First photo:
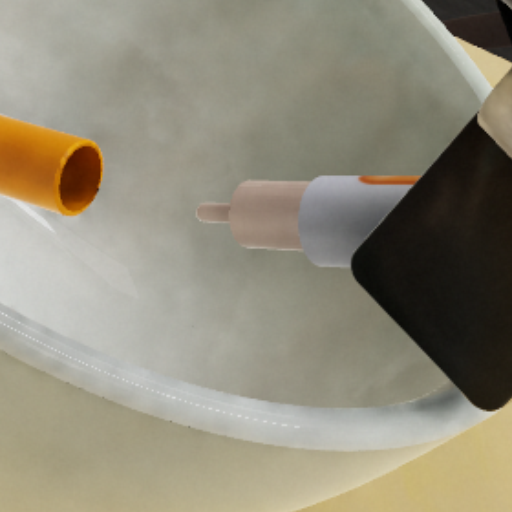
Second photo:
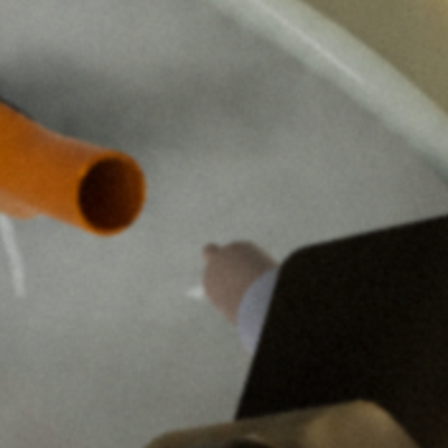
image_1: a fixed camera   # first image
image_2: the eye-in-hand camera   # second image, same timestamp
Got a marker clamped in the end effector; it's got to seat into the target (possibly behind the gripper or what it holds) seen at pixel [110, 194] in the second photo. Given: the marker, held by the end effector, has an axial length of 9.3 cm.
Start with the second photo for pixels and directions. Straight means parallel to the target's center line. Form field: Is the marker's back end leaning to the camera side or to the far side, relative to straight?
The back end leans 5.2° to the camera side.
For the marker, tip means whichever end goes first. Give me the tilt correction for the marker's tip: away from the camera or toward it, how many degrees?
Toward the camera, 5.2°
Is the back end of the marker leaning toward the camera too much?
Yes
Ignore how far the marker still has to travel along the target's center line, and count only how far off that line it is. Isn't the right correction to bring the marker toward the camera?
Yes
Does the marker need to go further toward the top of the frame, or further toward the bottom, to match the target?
Further toward the top
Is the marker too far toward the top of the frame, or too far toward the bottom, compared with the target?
Too far toward the bottom
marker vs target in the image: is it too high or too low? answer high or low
low
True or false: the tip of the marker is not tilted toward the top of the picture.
False
